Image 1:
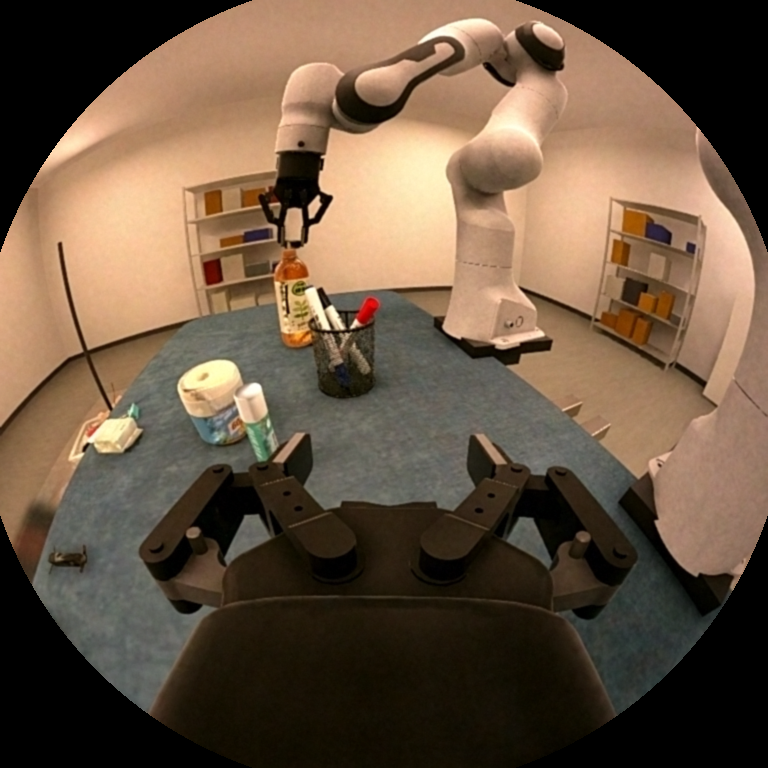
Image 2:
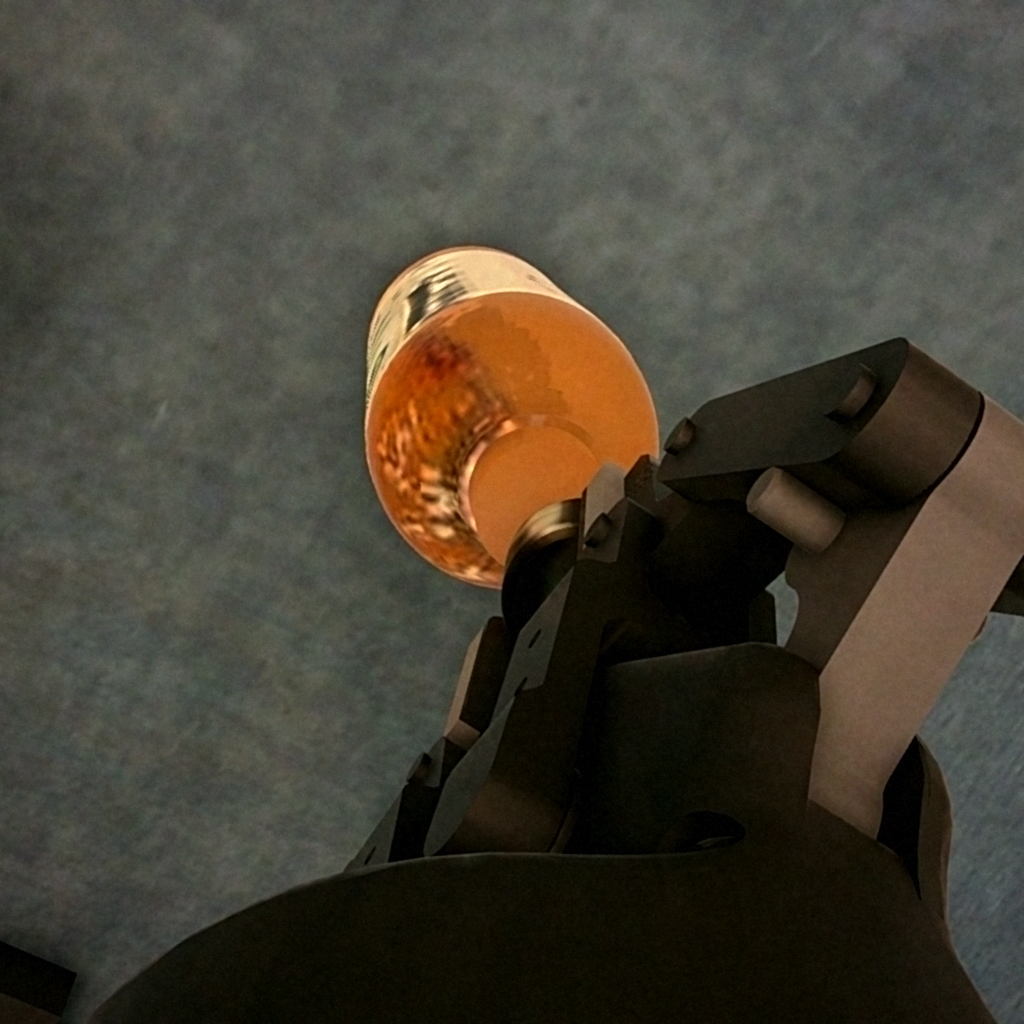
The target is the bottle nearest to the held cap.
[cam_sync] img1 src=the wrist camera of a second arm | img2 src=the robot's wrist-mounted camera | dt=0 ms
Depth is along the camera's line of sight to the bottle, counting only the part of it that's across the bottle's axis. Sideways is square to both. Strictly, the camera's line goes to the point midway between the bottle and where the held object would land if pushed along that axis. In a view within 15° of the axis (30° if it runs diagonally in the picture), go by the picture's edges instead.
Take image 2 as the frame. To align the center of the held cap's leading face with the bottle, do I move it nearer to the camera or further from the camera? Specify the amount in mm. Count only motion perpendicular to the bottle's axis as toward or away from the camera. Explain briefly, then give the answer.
Image 2: leading end at x=585, y=572, bottle at x=544, y=511
Image 1: leading end at x=292, y=248, bottle at x=289, y=250
Let g be the gap along the axis, d the offset away from image 2's camera, and s the offset to the right in image 2
s ≈ 2.1 mm
In image 2 it looks 13.4 mm out along the axis: 0.34 g + 0.94 d - 0.01 s = 13.4
In image 1 it looks 3.0 mm out along the axis: 1.0 g + 0.04 d + 0.03 s = 3.0
Solving: g = 2.4 mm, d = 13.4 mm
Final answer: nearer, 13.4 mm

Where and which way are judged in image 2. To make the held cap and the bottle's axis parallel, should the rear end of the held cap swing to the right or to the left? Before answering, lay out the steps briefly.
Leading end at x=585, y=572
10 mm back along its center line: x=587, y=595
If it were straight, that would be at x=596, y=593
The difference has a component of 8.4 px to the left
At about 5.71 px/mm, that's 8.4 / 5.71 = 1.5 mm
Its rear end leans asin(1.5 / 10) = 9° that way, so its leading end points to the right
Final answer: right
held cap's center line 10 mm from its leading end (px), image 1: x=292, y=242
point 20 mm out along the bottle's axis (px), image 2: x=561, y=549
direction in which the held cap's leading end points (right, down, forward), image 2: [0.04, -0.34, 0.94]
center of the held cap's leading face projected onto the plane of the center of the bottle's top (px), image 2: x=583, y=568
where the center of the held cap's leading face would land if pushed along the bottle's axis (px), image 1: x=292, y=249

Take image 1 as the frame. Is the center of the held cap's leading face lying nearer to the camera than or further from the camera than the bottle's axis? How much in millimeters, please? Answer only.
further, 12.2 mm

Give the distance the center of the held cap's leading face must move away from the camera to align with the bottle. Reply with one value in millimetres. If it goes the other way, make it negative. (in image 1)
-12.2
